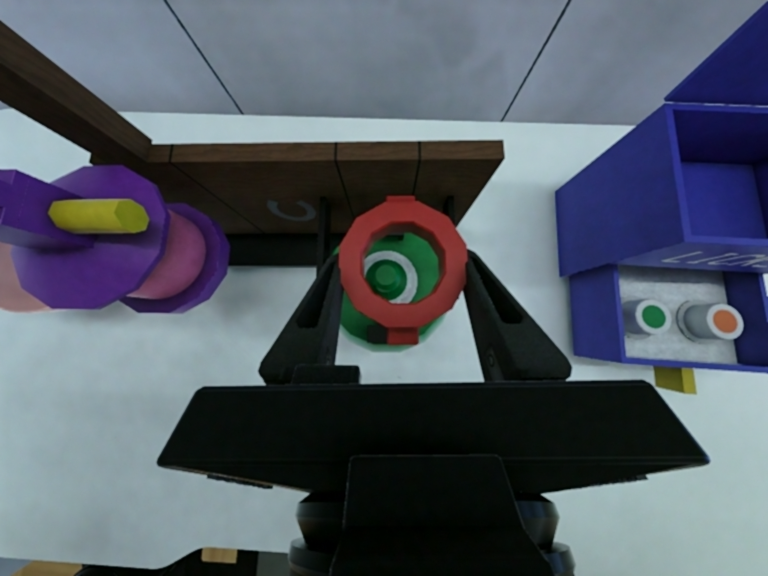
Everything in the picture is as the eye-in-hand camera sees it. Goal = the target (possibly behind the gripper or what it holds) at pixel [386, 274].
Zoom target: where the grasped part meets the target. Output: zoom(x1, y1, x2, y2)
zoom(270, 160, 500, 390)
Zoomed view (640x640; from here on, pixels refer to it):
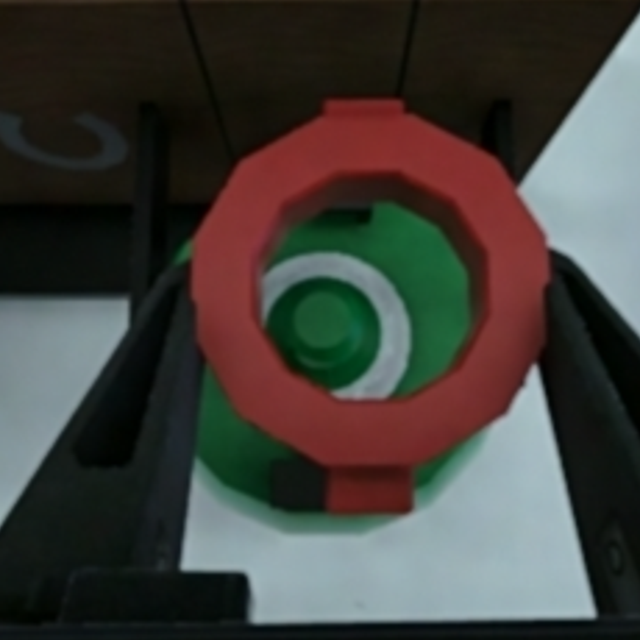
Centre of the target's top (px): (322, 319)
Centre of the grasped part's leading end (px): (365, 301)
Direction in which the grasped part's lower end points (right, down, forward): [0.02, 0.14, 0.99]
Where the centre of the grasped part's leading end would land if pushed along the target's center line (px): (357, 333)
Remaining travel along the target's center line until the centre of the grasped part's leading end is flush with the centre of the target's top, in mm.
Can't tell exactly from nearly end-on: roughly 27 to 44 mm. A side view would help.
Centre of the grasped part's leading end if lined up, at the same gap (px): (321, 284)
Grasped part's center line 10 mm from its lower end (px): (368, 289)
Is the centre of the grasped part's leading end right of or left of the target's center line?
Right
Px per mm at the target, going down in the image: 4.0
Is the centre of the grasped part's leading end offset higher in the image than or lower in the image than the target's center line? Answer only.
Lower
